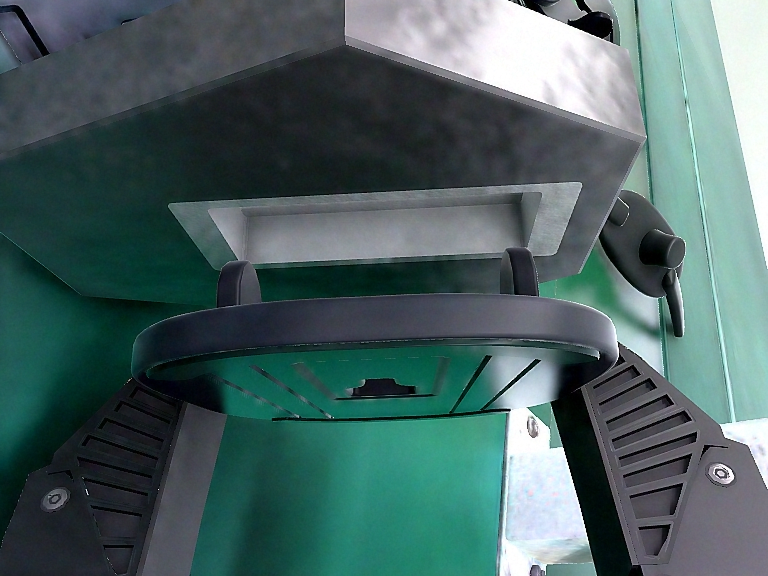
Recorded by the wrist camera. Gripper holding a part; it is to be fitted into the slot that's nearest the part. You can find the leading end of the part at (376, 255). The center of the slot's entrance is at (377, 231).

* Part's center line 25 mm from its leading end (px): (381, 371)
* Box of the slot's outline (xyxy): [205, 191, 543, 264]
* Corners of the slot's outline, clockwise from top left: (205, 208), (543, 191), (526, 251), (241, 264)
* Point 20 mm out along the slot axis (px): (378, 315)
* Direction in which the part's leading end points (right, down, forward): [-0.04, -0.96, 0.27]
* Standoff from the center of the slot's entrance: 7.3 mm
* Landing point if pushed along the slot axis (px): (376, 225)
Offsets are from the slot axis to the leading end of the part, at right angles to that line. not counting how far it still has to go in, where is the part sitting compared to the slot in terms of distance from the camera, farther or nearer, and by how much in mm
nearer, 2.7 mm
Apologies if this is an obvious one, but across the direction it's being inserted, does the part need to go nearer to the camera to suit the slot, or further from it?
further
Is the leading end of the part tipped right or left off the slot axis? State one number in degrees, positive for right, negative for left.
-1
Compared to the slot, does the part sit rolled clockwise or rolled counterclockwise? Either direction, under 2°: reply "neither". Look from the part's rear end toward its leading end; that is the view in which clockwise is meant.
neither
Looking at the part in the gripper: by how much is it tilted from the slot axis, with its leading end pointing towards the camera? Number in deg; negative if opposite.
8
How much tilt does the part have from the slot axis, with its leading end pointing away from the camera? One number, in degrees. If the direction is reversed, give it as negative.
-8
